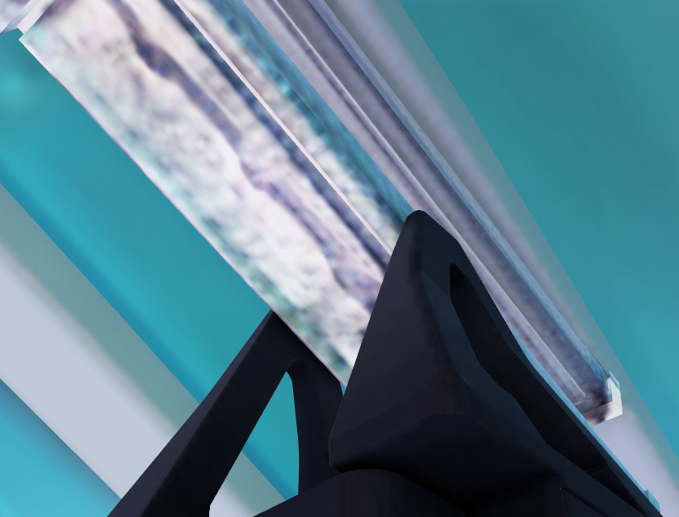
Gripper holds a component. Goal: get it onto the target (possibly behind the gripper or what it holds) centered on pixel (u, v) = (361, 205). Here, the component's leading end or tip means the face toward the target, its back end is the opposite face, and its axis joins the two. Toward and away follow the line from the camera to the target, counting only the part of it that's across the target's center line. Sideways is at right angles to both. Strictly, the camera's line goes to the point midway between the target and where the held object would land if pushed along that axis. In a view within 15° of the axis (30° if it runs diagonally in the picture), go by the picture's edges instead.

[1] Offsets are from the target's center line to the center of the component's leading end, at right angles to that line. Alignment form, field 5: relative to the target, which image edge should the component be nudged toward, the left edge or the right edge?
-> Left edge
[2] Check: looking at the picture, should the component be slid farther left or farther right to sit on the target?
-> Farther left
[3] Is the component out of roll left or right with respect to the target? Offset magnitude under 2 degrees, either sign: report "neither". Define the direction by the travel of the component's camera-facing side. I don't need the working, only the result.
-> neither
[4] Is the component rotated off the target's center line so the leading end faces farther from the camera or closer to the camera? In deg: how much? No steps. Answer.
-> Farther, 1 degree
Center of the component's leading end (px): (371, 277)
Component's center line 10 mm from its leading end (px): (362, 299)
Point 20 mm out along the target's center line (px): (343, 242)
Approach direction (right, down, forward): [0.17, -0.50, 0.85]
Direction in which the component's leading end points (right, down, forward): [0.17, -0.48, 0.86]
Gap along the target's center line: 28.9 mm
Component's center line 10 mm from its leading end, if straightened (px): (362, 300)
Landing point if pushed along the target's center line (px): (393, 219)
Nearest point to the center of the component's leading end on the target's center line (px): (334, 261)
